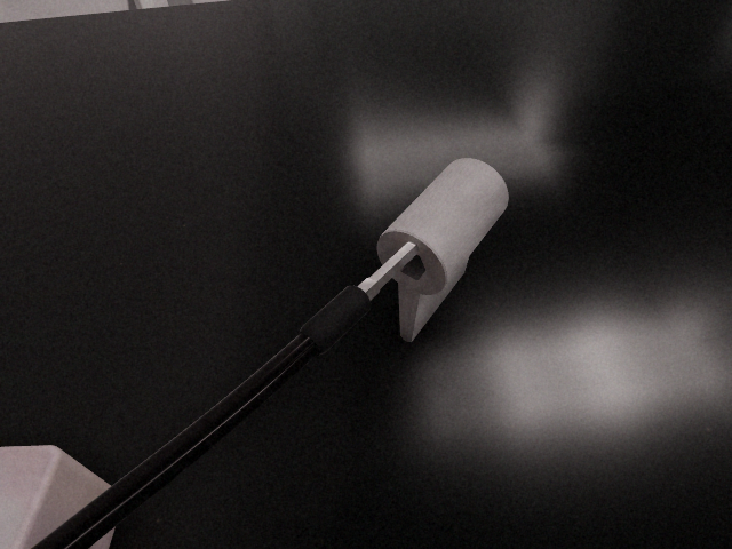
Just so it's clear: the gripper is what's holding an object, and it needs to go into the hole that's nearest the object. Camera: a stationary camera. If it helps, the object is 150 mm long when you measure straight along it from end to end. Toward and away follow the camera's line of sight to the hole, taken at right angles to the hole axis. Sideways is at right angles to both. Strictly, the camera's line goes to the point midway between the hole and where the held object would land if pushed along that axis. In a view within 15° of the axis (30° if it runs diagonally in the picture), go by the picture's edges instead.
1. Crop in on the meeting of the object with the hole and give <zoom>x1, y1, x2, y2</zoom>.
<zoom>270, 160, 470, 360</zoom>
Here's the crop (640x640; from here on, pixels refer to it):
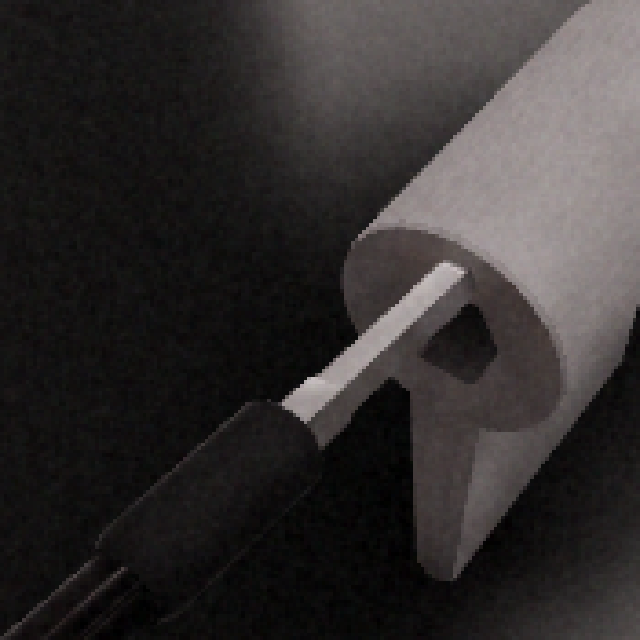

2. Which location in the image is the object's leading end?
(462, 275)

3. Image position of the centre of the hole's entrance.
(447, 333)

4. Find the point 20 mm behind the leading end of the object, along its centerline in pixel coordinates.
(286, 432)

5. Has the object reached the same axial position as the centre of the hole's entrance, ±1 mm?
Yes

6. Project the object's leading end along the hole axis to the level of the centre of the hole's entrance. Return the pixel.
(465, 271)

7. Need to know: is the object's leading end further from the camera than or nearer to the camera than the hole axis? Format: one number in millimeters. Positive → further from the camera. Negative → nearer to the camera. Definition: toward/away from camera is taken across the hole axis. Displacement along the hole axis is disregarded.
-7

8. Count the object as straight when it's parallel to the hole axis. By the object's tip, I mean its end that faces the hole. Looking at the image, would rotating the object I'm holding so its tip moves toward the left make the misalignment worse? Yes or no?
No

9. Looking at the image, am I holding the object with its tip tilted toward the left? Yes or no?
No
